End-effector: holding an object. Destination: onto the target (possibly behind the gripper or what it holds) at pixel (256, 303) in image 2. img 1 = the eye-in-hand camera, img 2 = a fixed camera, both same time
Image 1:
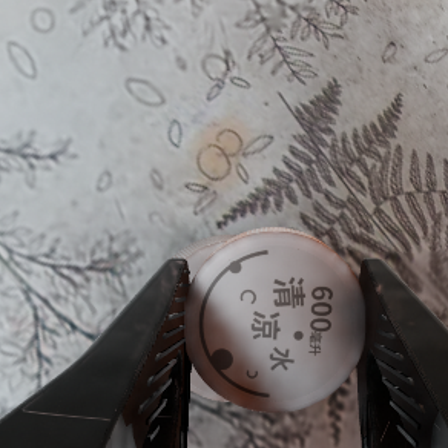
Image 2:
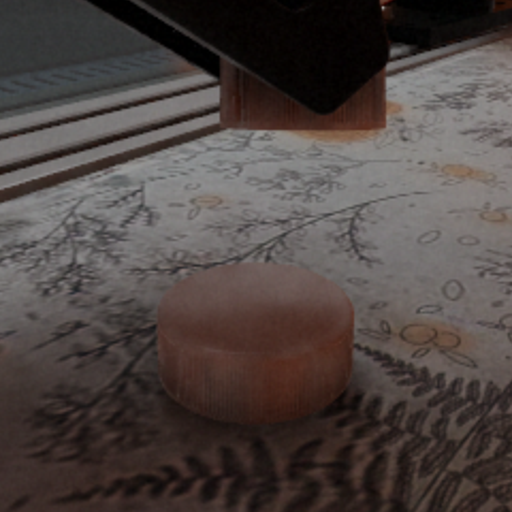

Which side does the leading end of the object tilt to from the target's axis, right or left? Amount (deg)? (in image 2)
2° right
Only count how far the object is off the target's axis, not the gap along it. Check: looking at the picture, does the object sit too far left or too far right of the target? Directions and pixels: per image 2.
Too far right
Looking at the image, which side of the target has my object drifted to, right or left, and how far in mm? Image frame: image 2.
Right, 8.2 mm
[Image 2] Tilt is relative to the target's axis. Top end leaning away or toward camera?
away
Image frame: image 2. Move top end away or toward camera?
toward
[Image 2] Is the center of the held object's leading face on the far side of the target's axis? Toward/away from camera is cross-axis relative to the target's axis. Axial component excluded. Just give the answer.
Yes
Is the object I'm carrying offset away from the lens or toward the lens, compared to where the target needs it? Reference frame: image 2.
It's offset away from the lens.
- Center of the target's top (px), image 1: (238,324)
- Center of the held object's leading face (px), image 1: (273,311)
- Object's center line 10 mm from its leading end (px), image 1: (274,319)
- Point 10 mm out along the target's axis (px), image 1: (248,332)
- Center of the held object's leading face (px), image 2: (303,127)
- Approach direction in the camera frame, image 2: [-0.05, 0.86, 0.50]
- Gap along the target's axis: 33.9 mm
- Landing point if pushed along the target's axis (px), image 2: (298,295)
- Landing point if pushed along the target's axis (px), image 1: (233,286)
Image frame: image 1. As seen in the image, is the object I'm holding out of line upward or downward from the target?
upward
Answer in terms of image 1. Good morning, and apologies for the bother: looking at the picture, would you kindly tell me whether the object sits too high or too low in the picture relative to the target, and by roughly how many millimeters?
Too high, by 8.8 mm
